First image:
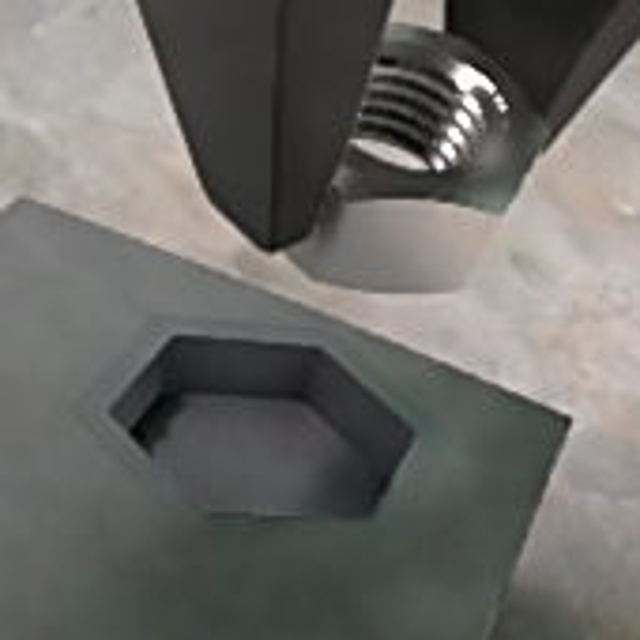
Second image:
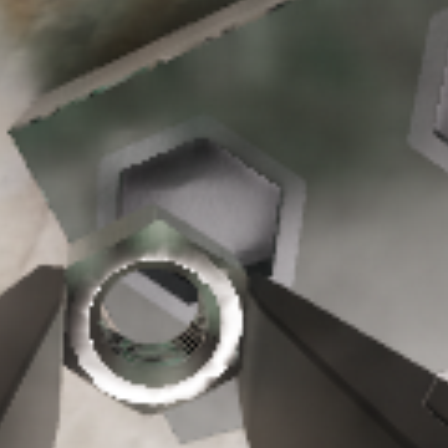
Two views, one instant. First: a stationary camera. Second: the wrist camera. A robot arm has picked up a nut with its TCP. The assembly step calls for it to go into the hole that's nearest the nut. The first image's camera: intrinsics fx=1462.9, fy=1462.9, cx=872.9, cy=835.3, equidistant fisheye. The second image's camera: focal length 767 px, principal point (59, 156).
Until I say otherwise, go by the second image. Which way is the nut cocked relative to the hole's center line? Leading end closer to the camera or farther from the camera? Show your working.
Leading end at (147, 292)
10 mm back along its center line: (153, 317)
If it were straight, that would be at (139, 329)
The difference has a component of 13.6 px closer to the camera
At about 6.45 px/mm, that's 13.6 / 6.45 = 2.1 mm
Its rear end leans asin(2.1 / 10) = 12° that way, so its leading end points farther from the camera
Answer: farther
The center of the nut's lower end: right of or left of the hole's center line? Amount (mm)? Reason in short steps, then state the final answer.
Leading end at (147, 292), hole at (195, 224)
Gap along the axis ≈ 23.5 mm
Pushed straight in, it lands at (163, 225)
Its miss has a component of 31.9 px left
Scale that way ≈ 5.87 px/mm
Offset = 31.9 / 5.87 = 5.4 mm
Answer: 5.4 mm left
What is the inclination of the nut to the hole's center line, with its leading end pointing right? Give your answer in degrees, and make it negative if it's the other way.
-9
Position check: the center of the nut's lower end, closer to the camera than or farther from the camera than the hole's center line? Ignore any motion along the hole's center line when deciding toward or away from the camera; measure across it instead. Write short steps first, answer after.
The second image: leading end at (147, 292), hole at (195, 224)
The first image: leading end at (370, 202), hole at (266, 421)
Let g be the gap along the axis, d the offset away from the second image's camera, and s the offset to the right in the second image
s ≈ -5.4 mm
In the second image it looks 10.8 mm out along the axis: 0.42 g + 0.91 d + 0.04 s = 10.8
In the first image it looks 21.8 mm out along the axis: 0.81 g + 0.43 d - 0.4 s = 21.8
Solving: g = 23.6 mm, d = 1.2 mm
Answer: farther
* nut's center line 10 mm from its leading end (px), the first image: (404, 123)
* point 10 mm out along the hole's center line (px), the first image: (291, 337)
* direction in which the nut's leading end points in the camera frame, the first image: [-0.53, 0.37, 0.76]
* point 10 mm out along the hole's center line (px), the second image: (192, 250)
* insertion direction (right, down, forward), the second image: [0.22, -0.34, 0.92]
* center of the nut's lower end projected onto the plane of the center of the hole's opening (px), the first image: (302, 402)
